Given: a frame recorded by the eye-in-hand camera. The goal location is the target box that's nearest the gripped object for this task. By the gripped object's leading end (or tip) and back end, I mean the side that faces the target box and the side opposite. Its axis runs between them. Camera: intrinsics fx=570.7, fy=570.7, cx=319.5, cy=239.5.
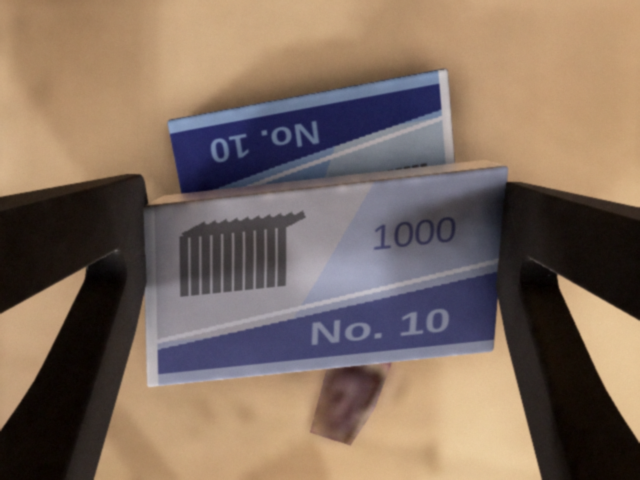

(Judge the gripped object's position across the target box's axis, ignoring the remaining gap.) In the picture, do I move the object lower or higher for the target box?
Move it higher in the picture.
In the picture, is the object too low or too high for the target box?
It's too low in the picture.
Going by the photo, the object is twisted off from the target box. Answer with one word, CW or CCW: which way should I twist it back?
CCW
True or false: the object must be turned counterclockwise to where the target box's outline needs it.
True
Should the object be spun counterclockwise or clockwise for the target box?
Counterclockwise
